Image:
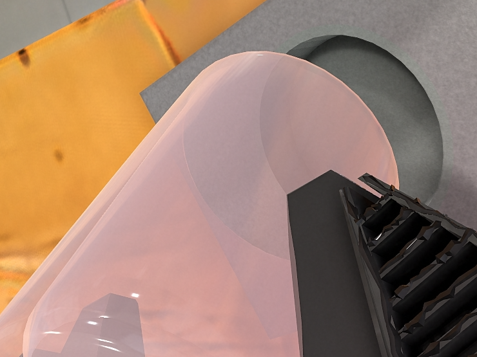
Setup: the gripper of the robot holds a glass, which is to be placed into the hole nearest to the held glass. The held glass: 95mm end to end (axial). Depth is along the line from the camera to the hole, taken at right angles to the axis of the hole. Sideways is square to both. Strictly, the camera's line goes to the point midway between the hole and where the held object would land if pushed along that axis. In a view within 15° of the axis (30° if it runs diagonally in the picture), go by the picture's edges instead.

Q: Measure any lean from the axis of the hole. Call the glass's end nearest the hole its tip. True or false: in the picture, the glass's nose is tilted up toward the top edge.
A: True

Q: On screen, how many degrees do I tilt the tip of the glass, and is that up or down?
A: 17°, down

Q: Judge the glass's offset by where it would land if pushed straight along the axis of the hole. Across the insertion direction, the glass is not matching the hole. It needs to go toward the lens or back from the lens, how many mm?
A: Toward the lens, 2 mm.

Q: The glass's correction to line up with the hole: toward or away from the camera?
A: Toward

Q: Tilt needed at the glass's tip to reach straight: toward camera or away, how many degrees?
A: Toward, 2°

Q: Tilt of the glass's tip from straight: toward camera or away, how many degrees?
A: Away, 2°

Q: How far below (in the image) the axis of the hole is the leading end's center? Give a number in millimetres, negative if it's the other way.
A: -2

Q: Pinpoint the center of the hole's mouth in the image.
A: (344, 139)

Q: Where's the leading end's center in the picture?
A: (283, 166)

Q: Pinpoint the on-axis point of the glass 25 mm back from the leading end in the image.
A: (260, 216)

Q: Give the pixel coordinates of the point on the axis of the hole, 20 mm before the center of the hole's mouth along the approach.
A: (323, 152)

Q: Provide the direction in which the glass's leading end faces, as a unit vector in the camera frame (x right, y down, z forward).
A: [0.29, -0.47, 0.83]

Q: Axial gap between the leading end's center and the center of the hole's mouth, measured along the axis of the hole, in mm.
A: 43 mm

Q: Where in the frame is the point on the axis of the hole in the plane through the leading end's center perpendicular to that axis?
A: (293, 170)

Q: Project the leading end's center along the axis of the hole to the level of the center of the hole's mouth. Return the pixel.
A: (335, 136)
